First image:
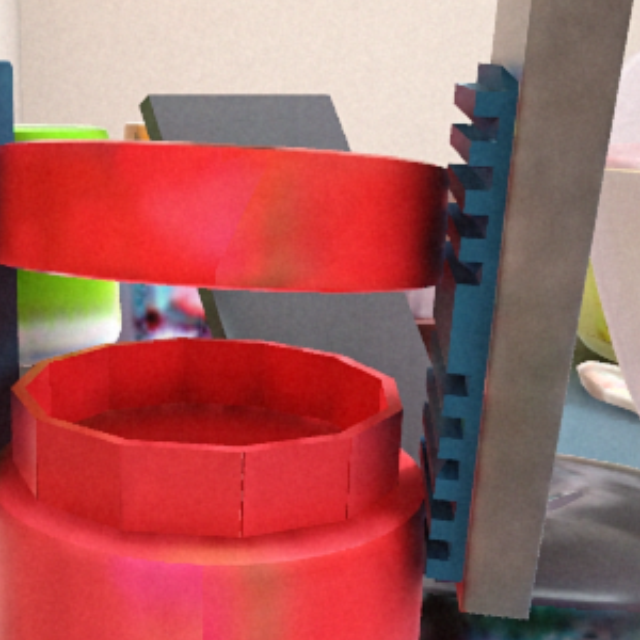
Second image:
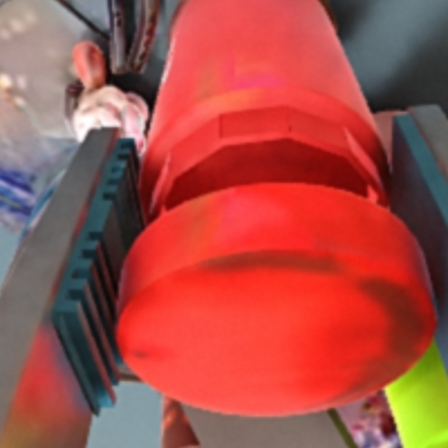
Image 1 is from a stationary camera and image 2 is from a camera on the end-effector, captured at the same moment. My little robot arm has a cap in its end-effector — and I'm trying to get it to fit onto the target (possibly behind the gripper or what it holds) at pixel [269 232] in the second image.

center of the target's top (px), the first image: [206, 383]
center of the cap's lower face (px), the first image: [212, 270]
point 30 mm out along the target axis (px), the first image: [211, 97]
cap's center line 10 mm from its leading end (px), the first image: [217, 175]
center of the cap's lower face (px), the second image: [274, 289]
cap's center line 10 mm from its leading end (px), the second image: [277, 341]
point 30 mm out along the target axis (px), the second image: [283, 374]
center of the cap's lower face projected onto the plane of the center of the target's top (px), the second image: [269, 239]
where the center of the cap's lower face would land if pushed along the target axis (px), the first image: [210, 379]
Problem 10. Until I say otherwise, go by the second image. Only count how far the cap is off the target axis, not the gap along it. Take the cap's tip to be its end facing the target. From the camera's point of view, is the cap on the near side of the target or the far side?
The far side.
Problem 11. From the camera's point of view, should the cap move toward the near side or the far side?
Toward the near side.
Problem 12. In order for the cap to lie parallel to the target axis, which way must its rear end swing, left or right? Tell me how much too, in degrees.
right, 1°
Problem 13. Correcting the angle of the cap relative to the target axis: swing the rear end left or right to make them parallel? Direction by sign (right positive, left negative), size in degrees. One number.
1
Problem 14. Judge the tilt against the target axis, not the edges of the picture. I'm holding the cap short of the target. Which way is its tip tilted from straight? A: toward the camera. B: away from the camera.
A
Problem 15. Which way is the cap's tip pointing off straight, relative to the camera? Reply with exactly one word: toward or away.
toward
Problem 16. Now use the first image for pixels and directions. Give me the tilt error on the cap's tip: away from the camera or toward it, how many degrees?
Toward the camera, 6°
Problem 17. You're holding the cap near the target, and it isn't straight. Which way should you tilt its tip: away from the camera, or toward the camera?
away
